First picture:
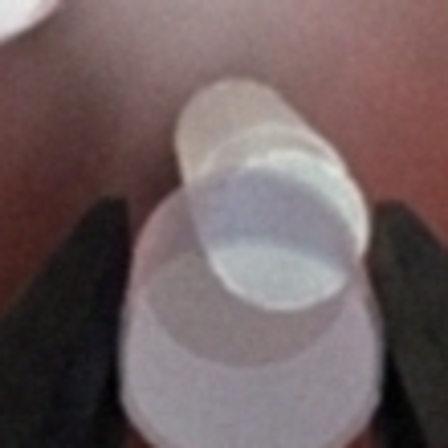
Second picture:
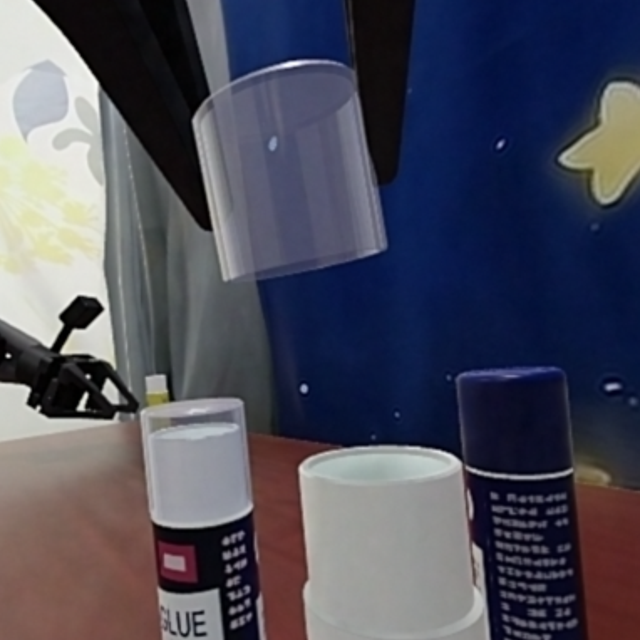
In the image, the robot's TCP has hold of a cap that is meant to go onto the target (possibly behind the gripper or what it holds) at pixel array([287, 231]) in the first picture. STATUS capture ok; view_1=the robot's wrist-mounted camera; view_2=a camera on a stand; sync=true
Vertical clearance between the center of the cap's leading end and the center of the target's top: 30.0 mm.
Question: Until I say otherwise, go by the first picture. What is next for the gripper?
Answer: Swing the cap's rear end 4 degrees right and 6 degrees toward the top of the picture, pivoting on its leading end. Shift the cap 8.1 mm right and 2.1 mm toward the bottom of the picture. Then guide it straight on.
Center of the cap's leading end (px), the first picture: (247, 274)
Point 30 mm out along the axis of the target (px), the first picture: (319, 290)
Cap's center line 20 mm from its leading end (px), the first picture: (250, 346)
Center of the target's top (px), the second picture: (376, 461)
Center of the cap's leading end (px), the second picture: (303, 266)
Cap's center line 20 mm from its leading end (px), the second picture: (279, 135)
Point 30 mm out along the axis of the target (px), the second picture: (357, 256)
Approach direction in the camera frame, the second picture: [0.10, 1.00, 0.01]
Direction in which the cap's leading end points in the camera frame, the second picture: [0.19, 0.98, 0.08]
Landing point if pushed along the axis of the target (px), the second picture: (321, 459)
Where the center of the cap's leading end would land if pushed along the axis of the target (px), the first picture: (227, 217)
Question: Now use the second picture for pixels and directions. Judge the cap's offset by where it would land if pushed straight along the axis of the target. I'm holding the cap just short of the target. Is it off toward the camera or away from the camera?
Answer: It's off away from the camera.
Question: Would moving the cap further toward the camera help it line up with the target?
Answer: Yes
